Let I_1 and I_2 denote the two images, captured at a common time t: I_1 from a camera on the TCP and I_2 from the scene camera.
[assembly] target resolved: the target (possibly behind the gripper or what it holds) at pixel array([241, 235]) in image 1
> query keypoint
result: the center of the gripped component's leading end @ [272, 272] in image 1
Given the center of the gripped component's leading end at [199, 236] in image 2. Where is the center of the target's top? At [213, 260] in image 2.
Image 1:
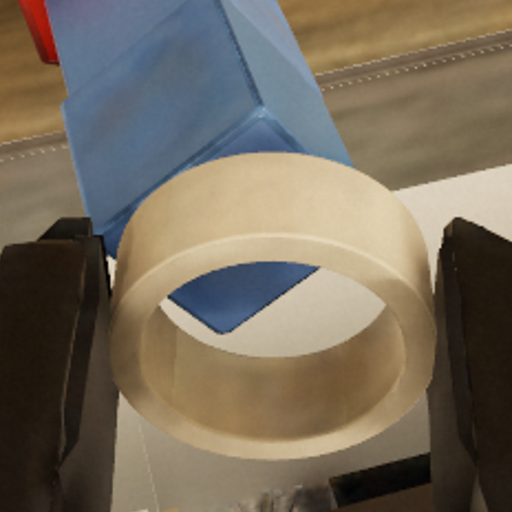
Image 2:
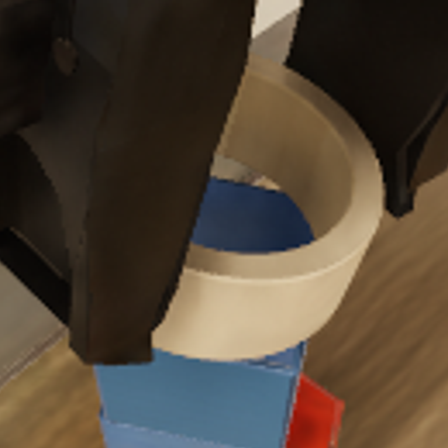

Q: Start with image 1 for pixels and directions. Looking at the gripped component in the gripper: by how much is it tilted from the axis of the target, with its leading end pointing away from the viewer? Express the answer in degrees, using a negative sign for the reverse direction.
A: +5
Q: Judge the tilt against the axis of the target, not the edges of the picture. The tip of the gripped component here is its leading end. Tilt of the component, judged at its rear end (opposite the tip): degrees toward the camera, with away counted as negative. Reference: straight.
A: 5°
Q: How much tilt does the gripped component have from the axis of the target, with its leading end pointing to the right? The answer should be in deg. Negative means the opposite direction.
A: +14
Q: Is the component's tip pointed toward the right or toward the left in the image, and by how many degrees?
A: Toward the right, 14°
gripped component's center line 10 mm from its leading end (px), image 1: [272, 327]
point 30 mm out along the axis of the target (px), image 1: [301, 403]
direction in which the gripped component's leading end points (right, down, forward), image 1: [-0.01, -0.70, 0.71]
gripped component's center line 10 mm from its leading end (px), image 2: [215, 181]
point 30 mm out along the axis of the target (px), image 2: [216, 111]
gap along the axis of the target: 7.6 mm
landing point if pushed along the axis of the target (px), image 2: [199, 268]
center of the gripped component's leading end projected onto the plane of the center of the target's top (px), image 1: [258, 233]
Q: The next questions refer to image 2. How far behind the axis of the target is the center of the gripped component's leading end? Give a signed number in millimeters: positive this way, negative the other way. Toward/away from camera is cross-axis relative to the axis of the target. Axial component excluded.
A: -1.3
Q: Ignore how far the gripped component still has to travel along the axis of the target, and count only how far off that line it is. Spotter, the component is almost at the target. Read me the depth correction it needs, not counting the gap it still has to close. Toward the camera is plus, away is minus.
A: -1.3 mm
